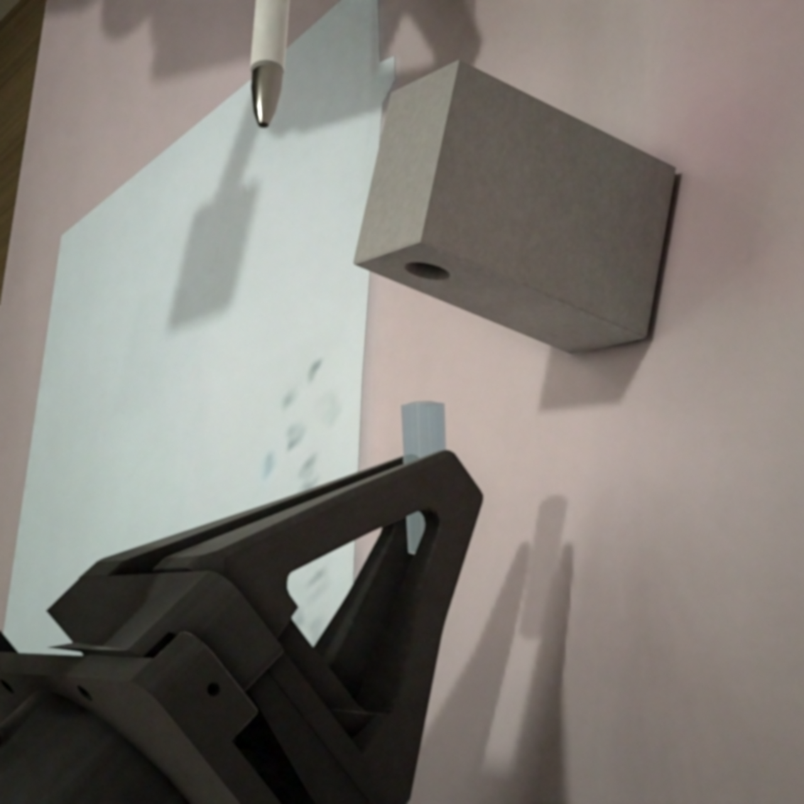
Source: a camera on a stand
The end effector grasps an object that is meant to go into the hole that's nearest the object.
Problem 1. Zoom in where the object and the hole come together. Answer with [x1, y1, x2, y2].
[260, 220, 590, 550]
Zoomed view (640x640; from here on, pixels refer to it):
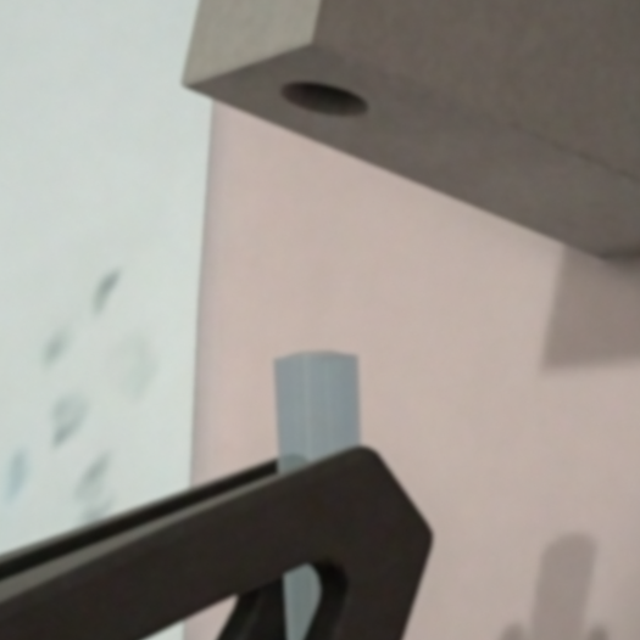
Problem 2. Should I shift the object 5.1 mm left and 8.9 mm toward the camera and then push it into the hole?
Not yet. Swing the object's back end 14.3° left and 9.4° toward the camera, pivoting on its leading end. Then make that move, and push it straight in.
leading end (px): (315, 353)
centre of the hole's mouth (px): (324, 99)
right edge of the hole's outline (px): (369, 108)
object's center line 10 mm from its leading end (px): (319, 439)
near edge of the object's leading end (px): (318, 349)
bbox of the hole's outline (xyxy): [279, 81, 369, 116]
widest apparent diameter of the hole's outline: 93 px
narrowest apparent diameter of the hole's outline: 30 px
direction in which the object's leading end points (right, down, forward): [-0.04, -0.99, 0.09]
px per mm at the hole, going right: 8.7
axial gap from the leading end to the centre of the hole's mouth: 27.6 mm
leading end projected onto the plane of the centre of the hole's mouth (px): (361, 132)
